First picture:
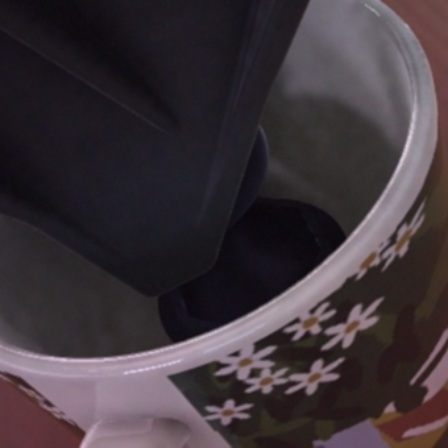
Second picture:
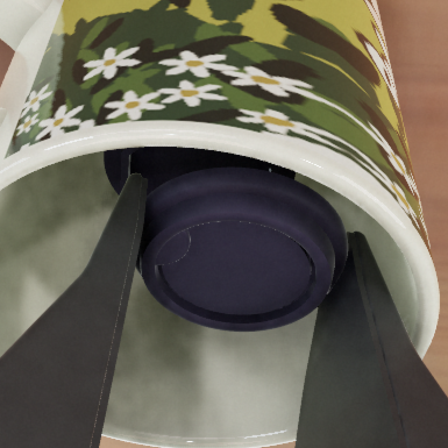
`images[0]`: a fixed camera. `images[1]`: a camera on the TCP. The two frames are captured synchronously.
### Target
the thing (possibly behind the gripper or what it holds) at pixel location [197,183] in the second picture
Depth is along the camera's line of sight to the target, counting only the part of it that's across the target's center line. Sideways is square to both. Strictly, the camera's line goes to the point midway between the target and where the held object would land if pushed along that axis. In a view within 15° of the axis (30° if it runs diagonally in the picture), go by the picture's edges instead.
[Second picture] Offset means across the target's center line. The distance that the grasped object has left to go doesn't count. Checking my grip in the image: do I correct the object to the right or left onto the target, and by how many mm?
Left, 7.6 mm

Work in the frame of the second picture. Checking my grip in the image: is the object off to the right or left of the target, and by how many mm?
Right, 7.6 mm

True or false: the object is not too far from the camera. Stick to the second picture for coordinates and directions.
True
